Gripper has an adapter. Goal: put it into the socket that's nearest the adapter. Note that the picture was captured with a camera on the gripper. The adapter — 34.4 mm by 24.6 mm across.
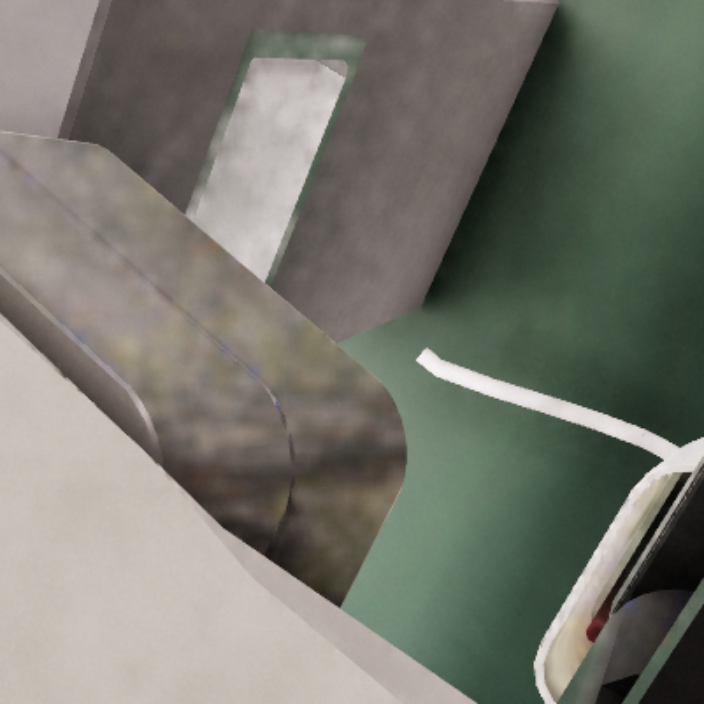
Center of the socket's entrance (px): x=253, y=195
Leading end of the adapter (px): x=607, y=544
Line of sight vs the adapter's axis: 86 deg
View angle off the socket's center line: 68 deg
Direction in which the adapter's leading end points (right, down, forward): [-0.85, -0.53, 0.02]
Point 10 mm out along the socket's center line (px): x=324, y=239
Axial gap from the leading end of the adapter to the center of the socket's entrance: 57.8 mm
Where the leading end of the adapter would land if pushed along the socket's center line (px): x=198, y=290
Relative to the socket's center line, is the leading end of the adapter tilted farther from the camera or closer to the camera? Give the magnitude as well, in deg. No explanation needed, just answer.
1 deg closer
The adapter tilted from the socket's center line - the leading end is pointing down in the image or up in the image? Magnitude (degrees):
0 deg
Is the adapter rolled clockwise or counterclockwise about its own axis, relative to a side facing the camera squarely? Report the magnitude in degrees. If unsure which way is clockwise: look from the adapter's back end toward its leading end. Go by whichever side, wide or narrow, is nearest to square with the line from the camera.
17 deg counterclockwise
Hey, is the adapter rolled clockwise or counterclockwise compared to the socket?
Clockwise
